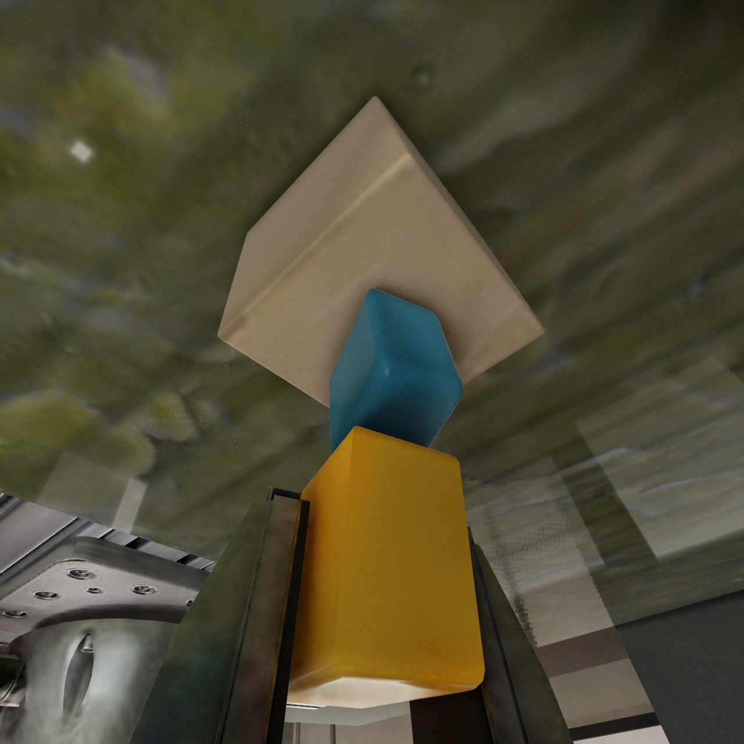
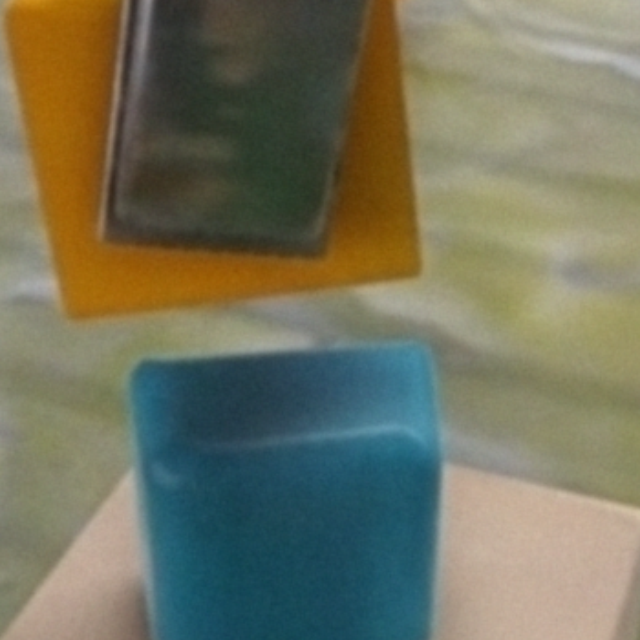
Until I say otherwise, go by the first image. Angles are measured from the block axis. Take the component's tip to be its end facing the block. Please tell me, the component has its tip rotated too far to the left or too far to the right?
Too far to the right.
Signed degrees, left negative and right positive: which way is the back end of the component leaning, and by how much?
-8°
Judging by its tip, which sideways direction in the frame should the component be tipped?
Left
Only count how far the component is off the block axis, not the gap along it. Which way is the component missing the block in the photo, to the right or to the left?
It's missing it to the left.
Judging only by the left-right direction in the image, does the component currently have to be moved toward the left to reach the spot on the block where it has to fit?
No
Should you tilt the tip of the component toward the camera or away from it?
away
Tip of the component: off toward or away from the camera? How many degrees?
Toward, 3°
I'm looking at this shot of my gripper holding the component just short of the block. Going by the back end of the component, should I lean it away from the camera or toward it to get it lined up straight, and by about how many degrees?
Toward the camera, 3°
